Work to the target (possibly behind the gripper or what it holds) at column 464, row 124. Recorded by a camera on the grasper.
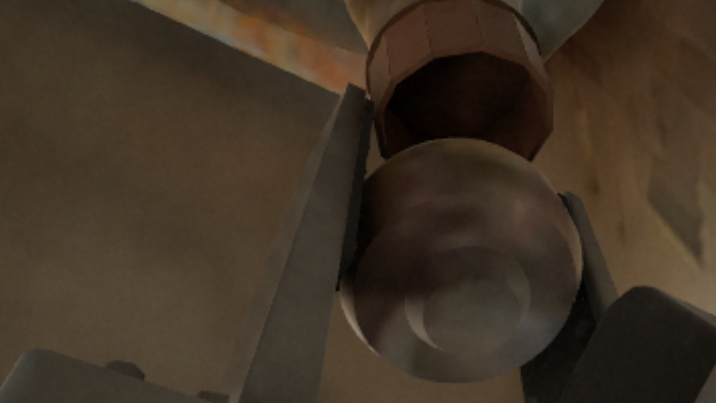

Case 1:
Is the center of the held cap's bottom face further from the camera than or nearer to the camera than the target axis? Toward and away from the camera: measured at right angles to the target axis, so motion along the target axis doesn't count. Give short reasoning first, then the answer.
Leading end at (452, 237), target at (464, 124)
Gap along the axis ≈ 20.4 mm
Pushed straight on, it lands at (440, 166)
Its miss has a component of 36.8 px further from the camera
Scale that way ≈ 3.73 px/mm
Offset = 36.8 / 3.73 = 9.9 mm
Final answer: further

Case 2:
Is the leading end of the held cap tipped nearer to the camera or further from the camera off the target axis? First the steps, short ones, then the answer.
If it were straight, the held cap would be seen about 48° from end-on
It's seen about 29° from end-on
Its back end leans 48 - 29 = 19° nearer to the camera, so its leading end points further from the camera
Final answer: further

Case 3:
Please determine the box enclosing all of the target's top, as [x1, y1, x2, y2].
[373, 44, 553, 191]

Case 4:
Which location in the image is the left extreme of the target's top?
(374, 142)

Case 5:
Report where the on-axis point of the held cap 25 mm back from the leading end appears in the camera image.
(470, 312)

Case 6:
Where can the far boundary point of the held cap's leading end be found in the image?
(471, 323)

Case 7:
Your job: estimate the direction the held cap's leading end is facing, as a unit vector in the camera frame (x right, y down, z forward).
[-0.13, -0.46, 0.88]

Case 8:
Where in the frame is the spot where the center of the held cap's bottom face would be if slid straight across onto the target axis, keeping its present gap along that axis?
(480, 195)
